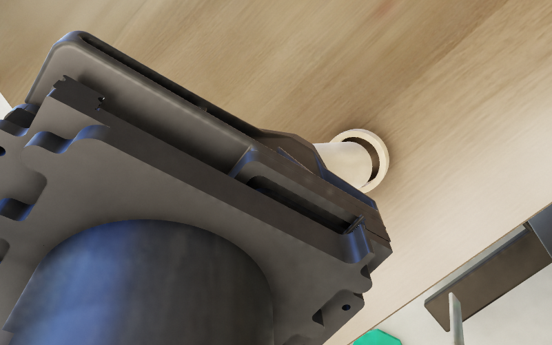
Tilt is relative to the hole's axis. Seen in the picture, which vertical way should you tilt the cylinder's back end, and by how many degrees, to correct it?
Down, 4°
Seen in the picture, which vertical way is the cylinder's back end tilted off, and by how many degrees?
Up, 4°
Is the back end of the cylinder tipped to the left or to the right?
left
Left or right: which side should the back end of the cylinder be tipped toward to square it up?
Right
